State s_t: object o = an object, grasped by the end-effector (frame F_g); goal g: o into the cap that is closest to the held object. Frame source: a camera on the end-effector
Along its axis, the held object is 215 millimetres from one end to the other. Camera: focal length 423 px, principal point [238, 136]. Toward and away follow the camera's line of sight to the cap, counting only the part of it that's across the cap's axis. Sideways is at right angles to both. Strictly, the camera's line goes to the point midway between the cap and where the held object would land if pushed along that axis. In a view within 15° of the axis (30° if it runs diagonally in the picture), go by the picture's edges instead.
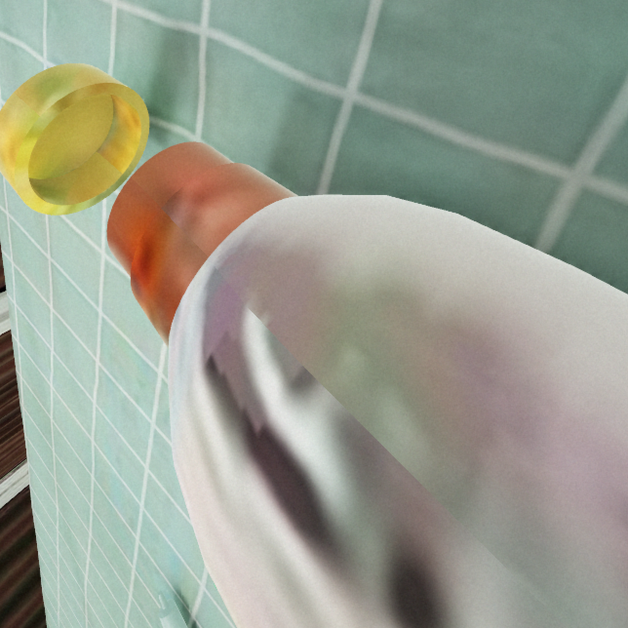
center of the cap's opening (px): [90, 151]

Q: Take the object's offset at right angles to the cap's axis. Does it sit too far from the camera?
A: No.

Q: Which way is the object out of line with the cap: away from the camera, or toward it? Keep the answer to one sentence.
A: It is out of line toward the camera.
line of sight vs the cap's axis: 47 degrees

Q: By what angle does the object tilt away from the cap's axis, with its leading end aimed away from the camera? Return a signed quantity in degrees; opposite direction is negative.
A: 9

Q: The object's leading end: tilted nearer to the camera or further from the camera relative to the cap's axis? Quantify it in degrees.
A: 9 degrees further
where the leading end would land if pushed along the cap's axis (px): [93, 141]
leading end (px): [171, 205]
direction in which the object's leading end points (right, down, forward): [-0.67, -0.42, 0.62]

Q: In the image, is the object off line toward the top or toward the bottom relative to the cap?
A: Toward the top

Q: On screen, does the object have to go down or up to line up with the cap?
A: Down
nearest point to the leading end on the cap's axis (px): [167, 215]
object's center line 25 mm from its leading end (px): [239, 267]
